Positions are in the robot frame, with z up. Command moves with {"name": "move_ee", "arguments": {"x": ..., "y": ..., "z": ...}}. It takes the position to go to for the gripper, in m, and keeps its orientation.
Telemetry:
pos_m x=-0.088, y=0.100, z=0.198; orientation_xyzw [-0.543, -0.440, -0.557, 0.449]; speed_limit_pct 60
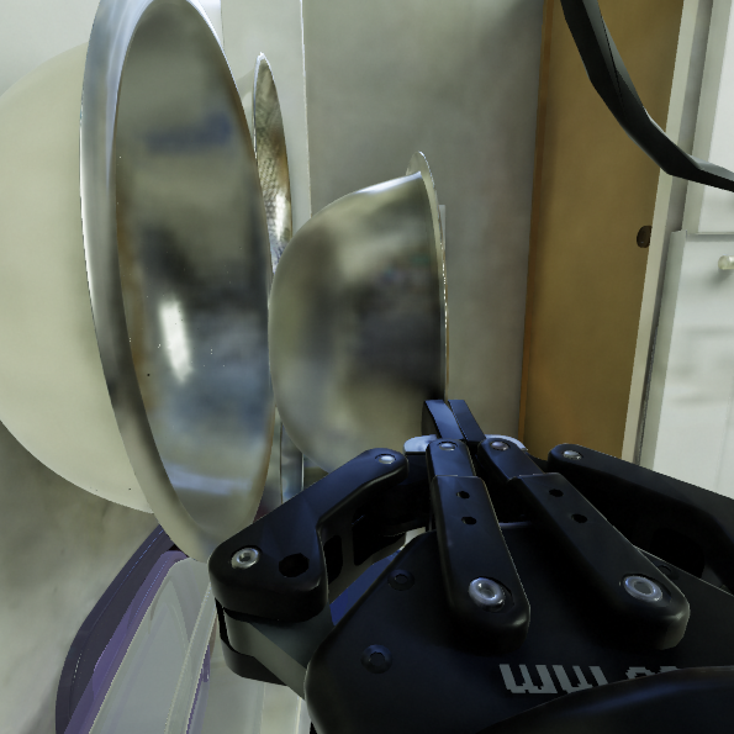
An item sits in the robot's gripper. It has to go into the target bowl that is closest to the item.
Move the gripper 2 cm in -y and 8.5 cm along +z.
{"name": "move_ee", "arguments": {"x": -0.088, "y": 0.080, "z": 0.283}}
